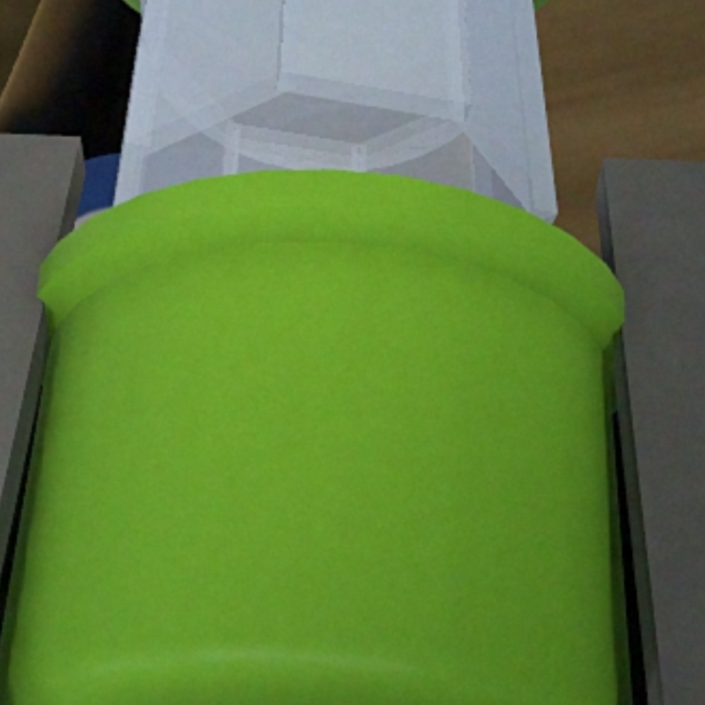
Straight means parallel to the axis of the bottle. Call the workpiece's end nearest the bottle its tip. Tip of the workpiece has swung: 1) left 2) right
2

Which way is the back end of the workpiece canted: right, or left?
It's canted left.

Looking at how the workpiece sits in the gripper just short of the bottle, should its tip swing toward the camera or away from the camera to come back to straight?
Its tip should swing 8° away from the camera.
